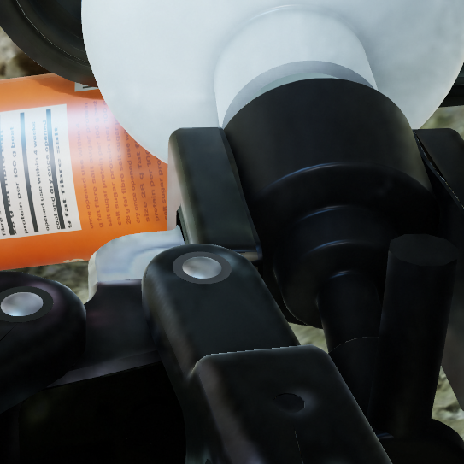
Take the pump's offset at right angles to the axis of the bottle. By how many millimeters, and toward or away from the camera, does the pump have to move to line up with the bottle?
2.7 mm away from the camera.
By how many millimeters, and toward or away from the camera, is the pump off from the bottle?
2.7 mm toward the camera.
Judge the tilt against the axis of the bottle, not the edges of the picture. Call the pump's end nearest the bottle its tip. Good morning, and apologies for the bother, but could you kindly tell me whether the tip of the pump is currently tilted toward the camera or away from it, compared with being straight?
Toward
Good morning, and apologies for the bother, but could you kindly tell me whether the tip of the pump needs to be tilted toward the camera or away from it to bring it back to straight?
Away
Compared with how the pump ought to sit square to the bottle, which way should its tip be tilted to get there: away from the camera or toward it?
Away from the camera
